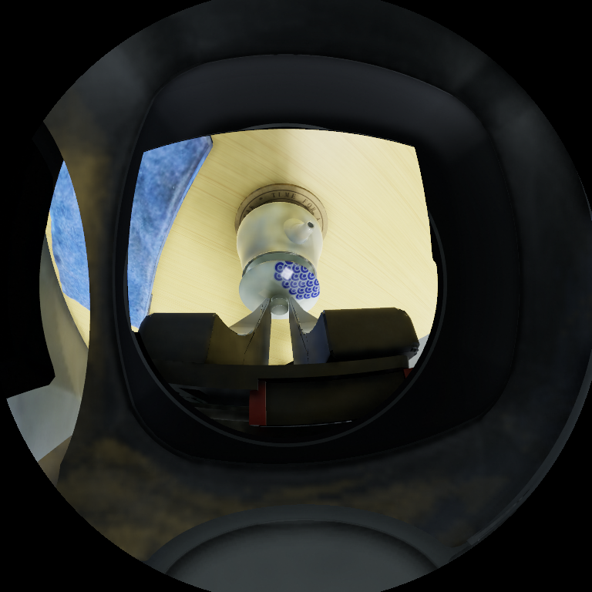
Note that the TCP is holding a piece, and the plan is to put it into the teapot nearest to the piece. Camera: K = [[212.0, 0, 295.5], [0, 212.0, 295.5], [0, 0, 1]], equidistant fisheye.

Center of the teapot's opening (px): [279, 280]
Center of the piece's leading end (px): [279, 284]
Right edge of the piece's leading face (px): [310, 284]
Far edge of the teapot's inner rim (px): [279, 301]
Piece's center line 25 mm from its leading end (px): [279, 307]
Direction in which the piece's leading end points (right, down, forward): [-0.05, -0.72, 0.69]
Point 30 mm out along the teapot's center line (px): [279, 310]
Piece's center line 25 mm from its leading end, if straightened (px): [279, 309]
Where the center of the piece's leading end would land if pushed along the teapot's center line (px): [279, 280]
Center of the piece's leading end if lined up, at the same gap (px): [279, 284]

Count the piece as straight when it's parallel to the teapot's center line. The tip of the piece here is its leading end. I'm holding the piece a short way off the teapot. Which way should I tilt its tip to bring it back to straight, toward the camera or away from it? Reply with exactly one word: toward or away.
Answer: toward

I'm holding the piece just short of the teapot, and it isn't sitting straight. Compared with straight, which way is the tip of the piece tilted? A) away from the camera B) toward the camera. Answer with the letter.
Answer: A
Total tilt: 6°
